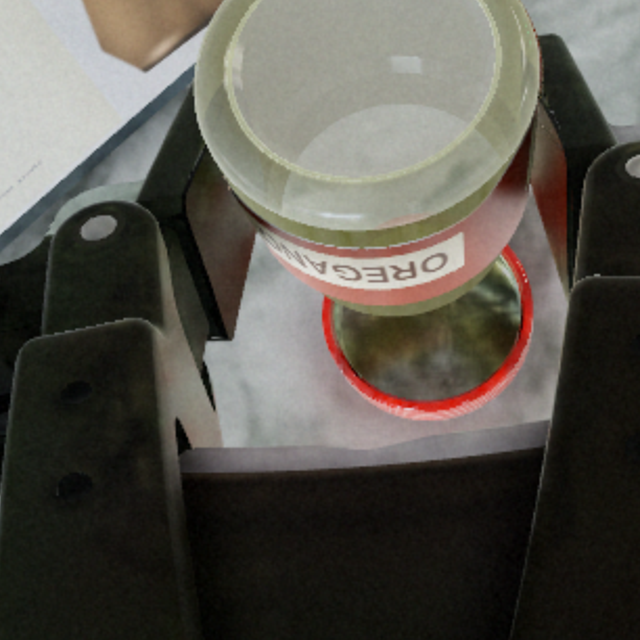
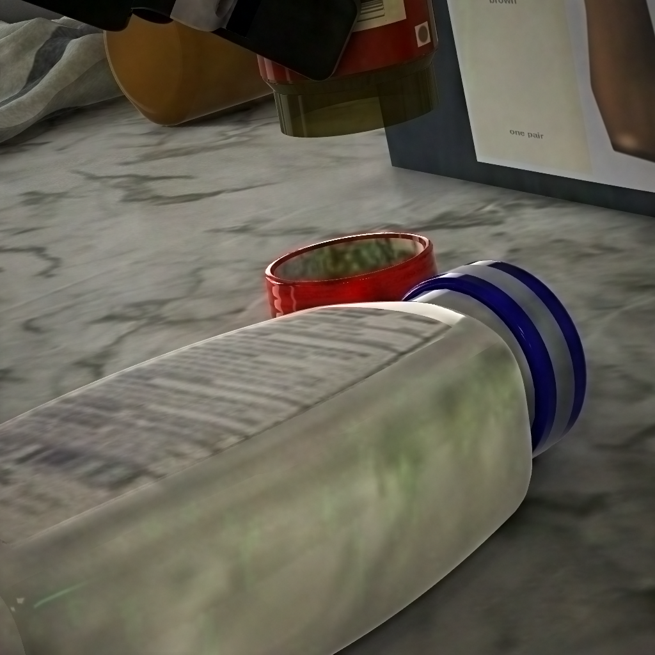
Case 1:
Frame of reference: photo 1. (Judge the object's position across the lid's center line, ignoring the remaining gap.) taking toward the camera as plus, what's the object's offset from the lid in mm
-9.1 mm

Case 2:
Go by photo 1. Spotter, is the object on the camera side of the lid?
No
